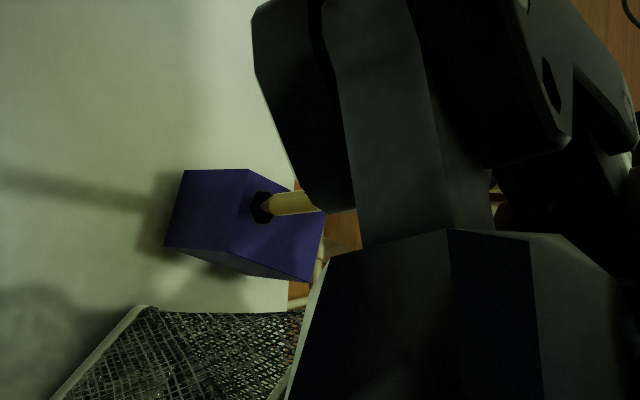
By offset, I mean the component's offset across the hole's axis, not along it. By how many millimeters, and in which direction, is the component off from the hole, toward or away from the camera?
2.9 mm toward the camera
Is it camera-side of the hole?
Yes.
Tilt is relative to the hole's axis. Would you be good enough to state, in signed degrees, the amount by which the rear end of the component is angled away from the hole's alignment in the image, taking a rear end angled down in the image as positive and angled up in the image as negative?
-5°
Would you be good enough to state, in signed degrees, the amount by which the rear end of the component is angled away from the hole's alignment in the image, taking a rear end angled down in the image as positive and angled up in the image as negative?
-5°
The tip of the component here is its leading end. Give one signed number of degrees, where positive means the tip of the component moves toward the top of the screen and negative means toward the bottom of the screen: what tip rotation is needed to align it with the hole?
5
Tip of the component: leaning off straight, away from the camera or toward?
Away
